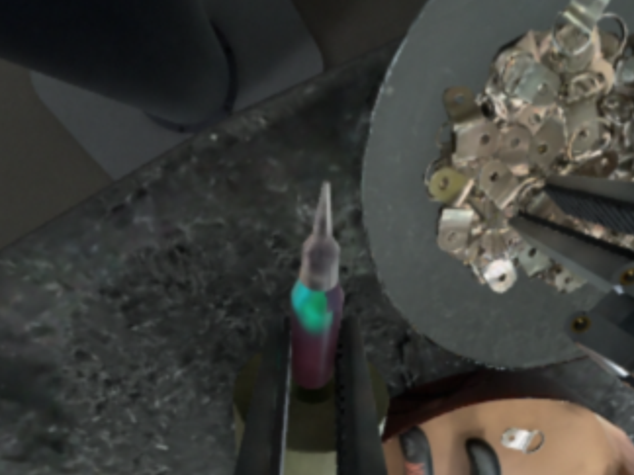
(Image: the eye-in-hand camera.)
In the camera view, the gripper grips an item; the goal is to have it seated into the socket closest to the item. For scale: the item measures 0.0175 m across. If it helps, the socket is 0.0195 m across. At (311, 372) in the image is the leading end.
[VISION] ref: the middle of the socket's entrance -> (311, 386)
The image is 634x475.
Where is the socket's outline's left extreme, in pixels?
(289, 385)
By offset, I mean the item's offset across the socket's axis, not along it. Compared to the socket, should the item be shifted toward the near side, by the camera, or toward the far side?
Toward the far side, 2.0 mm.
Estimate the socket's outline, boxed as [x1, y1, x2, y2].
[288, 371, 334, 403]
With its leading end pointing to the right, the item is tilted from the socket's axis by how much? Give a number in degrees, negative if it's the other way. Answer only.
0
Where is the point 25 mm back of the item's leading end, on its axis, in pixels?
(314, 332)
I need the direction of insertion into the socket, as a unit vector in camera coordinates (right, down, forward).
[-0.08, 0.84, 0.54]
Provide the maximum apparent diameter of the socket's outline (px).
46
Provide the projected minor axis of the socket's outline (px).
32
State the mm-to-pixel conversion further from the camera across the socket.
1.7
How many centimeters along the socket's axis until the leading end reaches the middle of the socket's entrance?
1.00 cm
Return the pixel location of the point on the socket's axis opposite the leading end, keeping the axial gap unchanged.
(313, 369)
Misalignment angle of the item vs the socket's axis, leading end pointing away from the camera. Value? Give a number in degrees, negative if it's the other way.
13
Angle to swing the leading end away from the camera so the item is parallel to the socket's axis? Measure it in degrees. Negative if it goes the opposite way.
-13
